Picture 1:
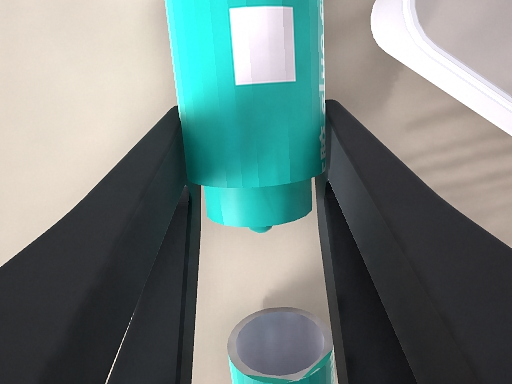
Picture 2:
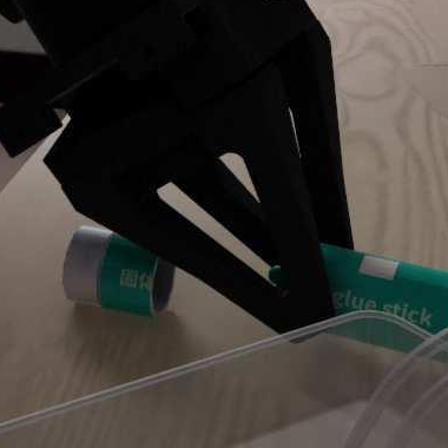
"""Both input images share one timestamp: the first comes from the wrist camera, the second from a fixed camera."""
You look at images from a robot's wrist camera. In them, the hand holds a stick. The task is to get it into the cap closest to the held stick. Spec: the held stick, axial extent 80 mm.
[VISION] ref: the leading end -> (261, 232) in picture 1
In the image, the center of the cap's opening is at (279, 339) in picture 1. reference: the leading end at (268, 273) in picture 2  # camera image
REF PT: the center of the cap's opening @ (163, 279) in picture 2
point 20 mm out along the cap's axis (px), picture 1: (272, 266)
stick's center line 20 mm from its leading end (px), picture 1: (253, 126)
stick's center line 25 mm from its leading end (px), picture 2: (352, 292)
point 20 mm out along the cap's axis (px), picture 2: (227, 290)
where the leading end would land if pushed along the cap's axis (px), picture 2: (166, 255)
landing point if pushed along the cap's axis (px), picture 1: (274, 364)

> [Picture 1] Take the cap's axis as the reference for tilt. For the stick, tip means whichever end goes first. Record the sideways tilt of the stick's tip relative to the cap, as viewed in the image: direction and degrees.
Left, 2°

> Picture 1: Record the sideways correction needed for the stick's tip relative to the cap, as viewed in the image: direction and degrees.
Right, 2°

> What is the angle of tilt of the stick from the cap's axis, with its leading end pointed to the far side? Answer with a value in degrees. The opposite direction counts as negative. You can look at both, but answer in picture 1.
-3

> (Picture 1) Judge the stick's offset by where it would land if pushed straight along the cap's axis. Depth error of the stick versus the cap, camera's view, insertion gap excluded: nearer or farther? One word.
nearer
